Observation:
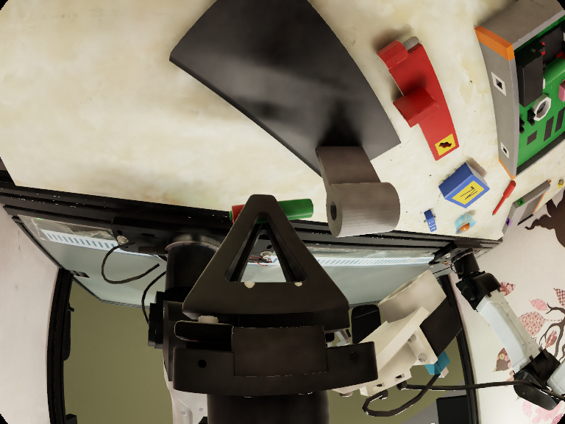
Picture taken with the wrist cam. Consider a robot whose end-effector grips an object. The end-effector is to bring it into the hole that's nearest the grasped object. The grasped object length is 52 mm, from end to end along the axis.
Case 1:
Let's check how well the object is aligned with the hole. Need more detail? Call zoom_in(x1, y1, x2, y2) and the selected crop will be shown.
zoom_in(260, 140, 360, 240)
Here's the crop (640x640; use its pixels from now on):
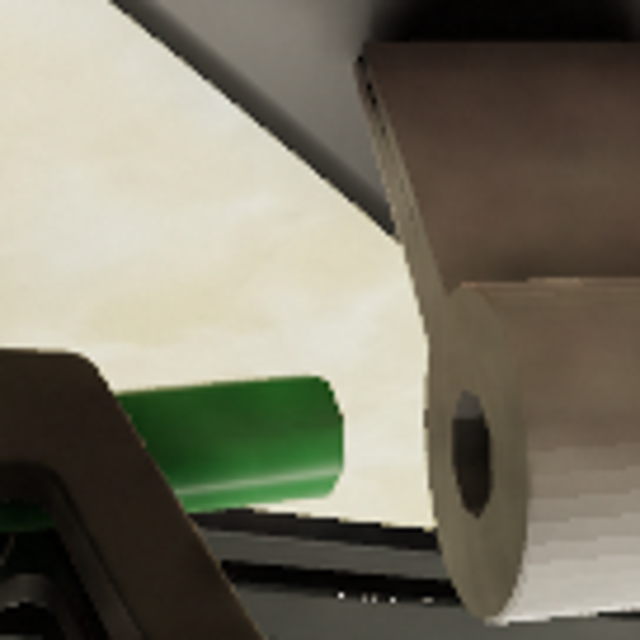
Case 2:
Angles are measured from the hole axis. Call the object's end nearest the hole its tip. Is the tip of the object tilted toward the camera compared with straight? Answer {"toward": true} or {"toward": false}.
{"toward": false}
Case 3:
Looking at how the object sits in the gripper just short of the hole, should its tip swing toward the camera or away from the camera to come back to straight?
Its tip should swing 8° toward the camera.
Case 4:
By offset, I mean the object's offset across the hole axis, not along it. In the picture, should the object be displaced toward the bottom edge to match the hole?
Yes
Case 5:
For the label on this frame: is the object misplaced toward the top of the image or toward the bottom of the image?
Top
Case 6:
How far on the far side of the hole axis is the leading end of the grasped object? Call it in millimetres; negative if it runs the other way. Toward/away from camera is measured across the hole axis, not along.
-0.8
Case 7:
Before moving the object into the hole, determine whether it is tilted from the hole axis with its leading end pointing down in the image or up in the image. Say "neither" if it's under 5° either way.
neither
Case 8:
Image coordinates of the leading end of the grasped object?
(324, 434)
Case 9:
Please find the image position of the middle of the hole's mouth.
(471, 453)
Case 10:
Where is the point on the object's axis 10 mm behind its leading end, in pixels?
(231, 443)
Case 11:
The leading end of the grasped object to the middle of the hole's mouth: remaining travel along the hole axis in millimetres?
15.7 mm
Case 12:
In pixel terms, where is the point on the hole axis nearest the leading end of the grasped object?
(325, 464)
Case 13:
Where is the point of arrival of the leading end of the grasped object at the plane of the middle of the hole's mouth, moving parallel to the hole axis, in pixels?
(471, 424)
